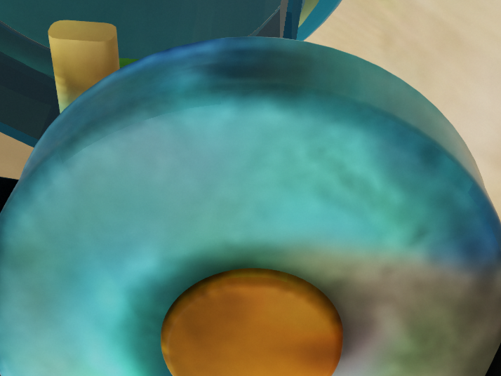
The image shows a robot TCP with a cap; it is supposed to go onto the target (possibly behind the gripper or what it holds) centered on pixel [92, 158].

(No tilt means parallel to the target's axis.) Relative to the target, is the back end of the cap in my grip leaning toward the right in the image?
No

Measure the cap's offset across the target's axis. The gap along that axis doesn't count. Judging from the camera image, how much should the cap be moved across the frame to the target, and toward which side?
26 mm toward the left

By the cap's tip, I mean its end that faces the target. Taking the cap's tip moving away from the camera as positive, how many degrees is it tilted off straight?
13°
